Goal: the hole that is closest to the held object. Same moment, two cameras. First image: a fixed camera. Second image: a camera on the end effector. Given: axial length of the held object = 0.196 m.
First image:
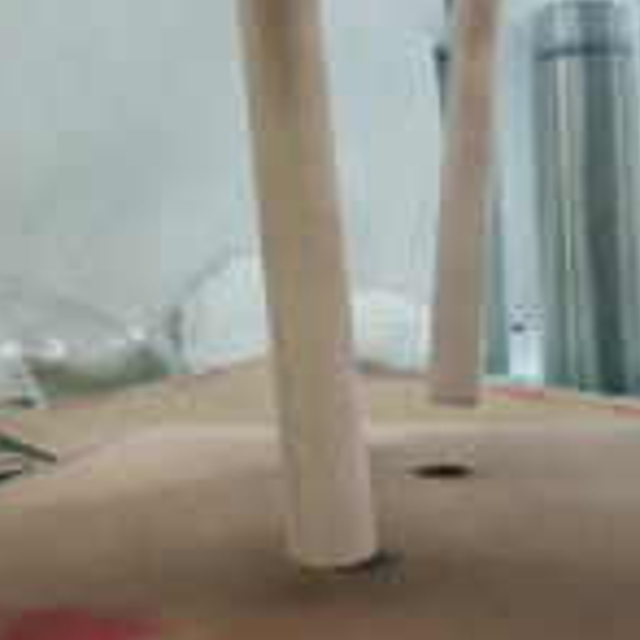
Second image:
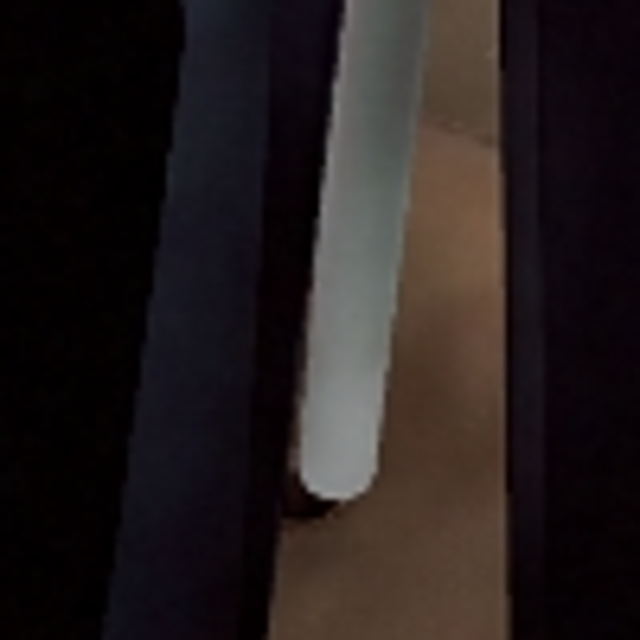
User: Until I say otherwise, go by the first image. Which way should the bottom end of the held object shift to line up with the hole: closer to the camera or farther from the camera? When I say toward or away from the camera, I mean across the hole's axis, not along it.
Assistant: Closer

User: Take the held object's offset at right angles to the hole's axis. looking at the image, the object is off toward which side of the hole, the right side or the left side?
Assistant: the right side

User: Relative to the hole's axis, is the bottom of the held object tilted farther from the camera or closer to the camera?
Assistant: Closer

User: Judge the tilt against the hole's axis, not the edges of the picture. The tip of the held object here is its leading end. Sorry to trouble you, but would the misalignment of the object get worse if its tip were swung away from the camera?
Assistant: No

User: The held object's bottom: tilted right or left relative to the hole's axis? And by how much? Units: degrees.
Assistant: 5.6 degrees left

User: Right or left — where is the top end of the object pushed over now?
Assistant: It is pushed over to the right.
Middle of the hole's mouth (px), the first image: [440, 472]
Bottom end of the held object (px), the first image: [453, 405]
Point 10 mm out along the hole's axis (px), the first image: [436, 344]
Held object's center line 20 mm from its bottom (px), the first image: [467, 173]
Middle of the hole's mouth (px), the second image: [305, 493]
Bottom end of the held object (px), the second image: [336, 472]
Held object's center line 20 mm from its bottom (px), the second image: [355, 282]
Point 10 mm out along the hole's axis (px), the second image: [289, 382]
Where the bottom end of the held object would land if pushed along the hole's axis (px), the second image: [343, 523]
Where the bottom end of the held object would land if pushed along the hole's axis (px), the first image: [455, 463]

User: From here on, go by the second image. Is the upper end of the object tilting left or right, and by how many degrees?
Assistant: Right, 7.0 degrees
